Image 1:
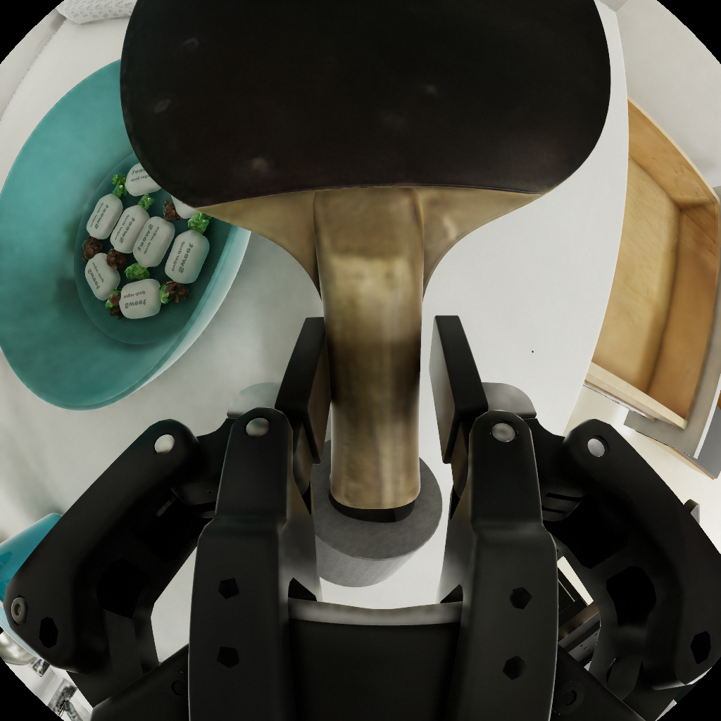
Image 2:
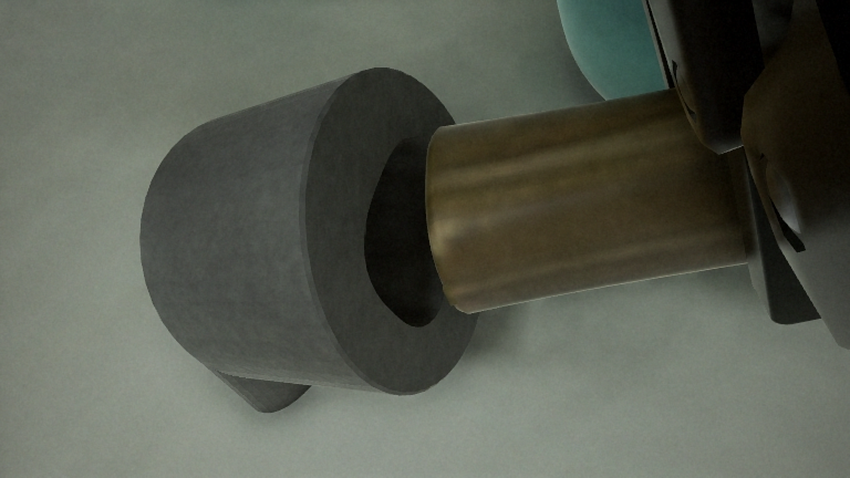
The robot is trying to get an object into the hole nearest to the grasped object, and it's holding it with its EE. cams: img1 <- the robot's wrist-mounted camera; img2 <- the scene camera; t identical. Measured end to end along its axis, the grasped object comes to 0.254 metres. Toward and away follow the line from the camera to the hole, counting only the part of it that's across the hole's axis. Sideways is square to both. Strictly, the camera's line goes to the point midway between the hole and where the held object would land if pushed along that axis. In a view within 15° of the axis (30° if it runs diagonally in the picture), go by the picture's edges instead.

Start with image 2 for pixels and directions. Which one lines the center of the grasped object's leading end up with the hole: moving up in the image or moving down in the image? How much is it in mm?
Down, 1.4 mm
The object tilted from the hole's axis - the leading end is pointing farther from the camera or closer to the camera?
Closer
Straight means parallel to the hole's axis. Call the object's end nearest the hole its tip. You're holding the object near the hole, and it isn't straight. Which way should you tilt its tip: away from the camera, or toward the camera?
away
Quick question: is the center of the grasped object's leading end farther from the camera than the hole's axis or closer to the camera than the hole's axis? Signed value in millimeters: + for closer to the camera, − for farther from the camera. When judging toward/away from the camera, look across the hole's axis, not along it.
+1.2
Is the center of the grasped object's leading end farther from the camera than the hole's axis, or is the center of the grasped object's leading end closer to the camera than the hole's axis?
Closer
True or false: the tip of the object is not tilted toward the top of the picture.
True
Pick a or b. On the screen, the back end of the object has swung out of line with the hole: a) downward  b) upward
b
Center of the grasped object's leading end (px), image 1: (375, 485)
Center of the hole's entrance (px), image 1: (372, 489)
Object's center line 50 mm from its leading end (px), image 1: (373, 366)
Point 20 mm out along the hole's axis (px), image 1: (386, 460)
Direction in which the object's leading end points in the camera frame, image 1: [0.04, 0.91, 0.41]
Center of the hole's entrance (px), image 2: (420, 229)
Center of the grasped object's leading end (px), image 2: (444, 219)
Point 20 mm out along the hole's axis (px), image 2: (519, 219)
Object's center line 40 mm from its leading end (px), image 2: (683, 175)
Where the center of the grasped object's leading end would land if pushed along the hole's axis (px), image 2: (416, 222)
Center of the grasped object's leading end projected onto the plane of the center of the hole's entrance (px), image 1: (371, 493)
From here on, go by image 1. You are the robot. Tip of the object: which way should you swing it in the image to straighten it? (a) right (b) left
b
